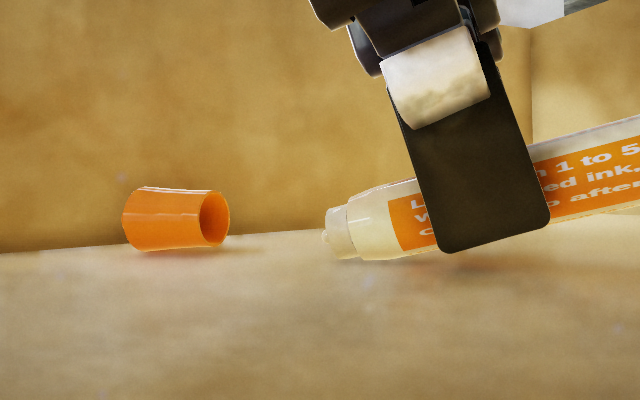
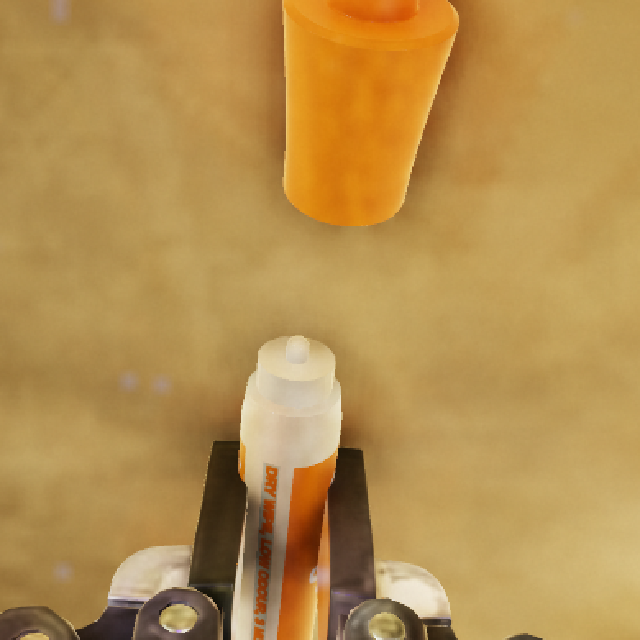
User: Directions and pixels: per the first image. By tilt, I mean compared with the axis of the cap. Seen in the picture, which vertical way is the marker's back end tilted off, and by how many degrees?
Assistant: Up, 13°
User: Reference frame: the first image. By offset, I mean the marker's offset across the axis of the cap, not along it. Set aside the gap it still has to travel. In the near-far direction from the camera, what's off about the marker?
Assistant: It's too near the camera.
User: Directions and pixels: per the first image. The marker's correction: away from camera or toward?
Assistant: Away from the camera.
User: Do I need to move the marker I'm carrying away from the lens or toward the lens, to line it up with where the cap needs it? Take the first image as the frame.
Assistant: I need to move it away from the lens.
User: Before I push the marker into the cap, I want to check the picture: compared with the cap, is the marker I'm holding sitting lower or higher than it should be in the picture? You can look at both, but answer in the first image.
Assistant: lower
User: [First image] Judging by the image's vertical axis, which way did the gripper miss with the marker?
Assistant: Down
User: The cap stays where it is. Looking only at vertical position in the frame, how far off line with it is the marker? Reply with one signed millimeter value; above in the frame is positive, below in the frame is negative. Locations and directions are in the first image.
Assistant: -4.9 mm
